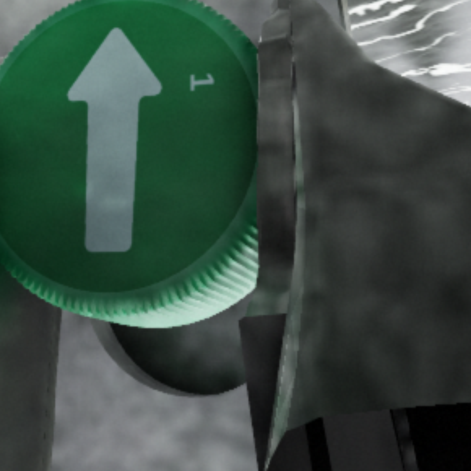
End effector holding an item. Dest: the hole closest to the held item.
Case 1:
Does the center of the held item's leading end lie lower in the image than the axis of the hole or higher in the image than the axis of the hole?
higher
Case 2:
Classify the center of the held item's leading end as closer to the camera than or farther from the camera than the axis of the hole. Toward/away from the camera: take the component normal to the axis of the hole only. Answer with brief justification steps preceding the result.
Leading end at [156, 168], hole at [188, 270]
Gap along the axis ≈ 40.4 mm
Pushed straight in, it lands at [246, 222]
Its miss has a component of 36.9 px closer to the camera
Scale that way ≈ 7.0 px/mm
Offset = 36.9 / 7.0 = 5.3 mm
So: closer
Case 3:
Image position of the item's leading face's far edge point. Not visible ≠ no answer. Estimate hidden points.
[36, 119]
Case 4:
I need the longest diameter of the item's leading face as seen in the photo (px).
303 px
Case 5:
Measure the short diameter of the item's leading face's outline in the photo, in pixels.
281 px
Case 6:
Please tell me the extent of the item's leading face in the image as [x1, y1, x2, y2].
[21, 29, 307, 327]
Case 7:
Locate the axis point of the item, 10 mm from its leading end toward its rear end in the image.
[123, 144]
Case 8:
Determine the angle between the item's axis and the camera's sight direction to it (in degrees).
21 deg
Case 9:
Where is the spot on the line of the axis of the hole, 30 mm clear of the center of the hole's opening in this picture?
[112, 247]
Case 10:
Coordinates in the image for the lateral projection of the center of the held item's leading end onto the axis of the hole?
[75, 236]
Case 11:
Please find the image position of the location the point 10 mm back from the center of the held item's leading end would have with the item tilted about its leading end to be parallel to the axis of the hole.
[122, 148]
